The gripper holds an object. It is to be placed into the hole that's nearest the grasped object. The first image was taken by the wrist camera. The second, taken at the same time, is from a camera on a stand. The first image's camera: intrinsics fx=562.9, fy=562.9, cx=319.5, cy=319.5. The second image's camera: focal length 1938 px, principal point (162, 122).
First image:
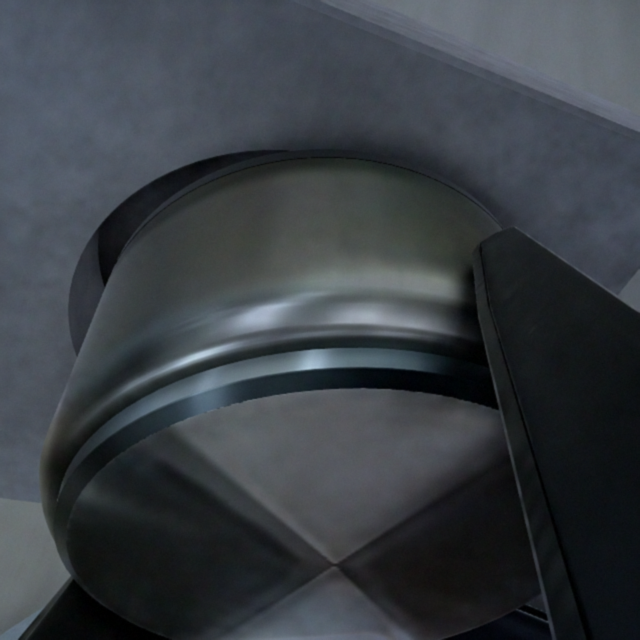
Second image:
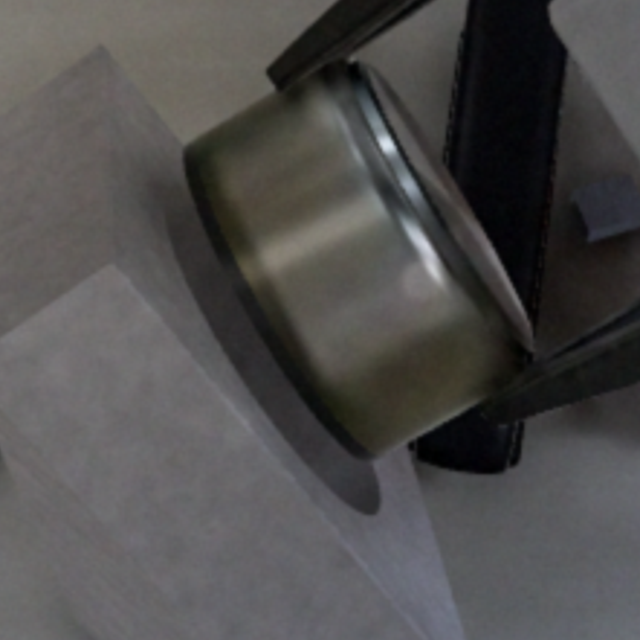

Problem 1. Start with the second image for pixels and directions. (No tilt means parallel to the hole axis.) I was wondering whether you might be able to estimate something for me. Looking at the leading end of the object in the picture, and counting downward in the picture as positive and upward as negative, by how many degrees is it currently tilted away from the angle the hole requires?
-4°

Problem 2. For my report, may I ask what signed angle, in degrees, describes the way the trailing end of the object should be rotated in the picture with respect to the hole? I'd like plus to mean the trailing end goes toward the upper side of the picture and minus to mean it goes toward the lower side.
+4°

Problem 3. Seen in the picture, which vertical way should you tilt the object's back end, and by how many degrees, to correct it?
Up, 4°

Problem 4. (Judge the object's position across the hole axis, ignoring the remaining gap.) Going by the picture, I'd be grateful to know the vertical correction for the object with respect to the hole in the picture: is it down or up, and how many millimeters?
Down, 8 mm

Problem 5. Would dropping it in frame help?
Yes

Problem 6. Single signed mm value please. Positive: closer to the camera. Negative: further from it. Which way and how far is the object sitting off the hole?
-2

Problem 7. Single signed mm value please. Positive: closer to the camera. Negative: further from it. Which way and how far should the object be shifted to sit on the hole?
2
